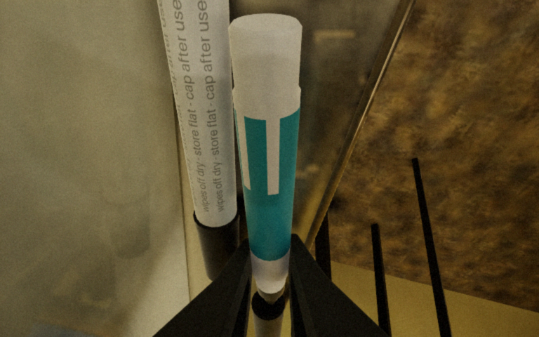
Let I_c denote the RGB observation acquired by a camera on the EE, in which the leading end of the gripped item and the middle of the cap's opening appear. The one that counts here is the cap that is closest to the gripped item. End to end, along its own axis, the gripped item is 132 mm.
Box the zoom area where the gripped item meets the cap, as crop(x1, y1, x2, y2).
crop(230, 237, 330, 337)
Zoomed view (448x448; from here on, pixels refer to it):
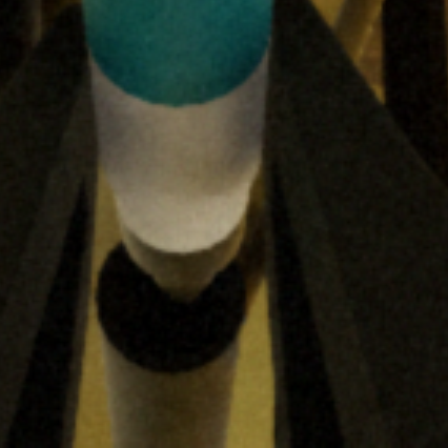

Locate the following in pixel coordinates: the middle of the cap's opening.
x=170, y=293

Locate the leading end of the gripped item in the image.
x=184, y=292

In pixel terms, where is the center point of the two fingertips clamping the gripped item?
x=181, y=43

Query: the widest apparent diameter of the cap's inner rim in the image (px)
124 px

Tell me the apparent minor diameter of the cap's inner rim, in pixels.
121 px

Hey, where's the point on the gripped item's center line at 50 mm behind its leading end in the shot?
x=179, y=61

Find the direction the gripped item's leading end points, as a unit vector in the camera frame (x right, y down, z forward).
[0.01, 0.74, 0.67]

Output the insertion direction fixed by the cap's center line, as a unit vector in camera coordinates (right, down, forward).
[-0.01, 0.79, 0.61]

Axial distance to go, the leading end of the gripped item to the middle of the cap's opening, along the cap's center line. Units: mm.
1.2 mm

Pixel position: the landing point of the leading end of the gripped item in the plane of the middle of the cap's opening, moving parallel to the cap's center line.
x=183, y=298

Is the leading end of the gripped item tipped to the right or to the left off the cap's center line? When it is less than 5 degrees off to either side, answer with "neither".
neither

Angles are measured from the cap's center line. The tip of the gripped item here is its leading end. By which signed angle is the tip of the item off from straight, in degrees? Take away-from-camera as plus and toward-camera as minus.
+4°

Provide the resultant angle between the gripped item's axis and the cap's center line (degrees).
4 degrees
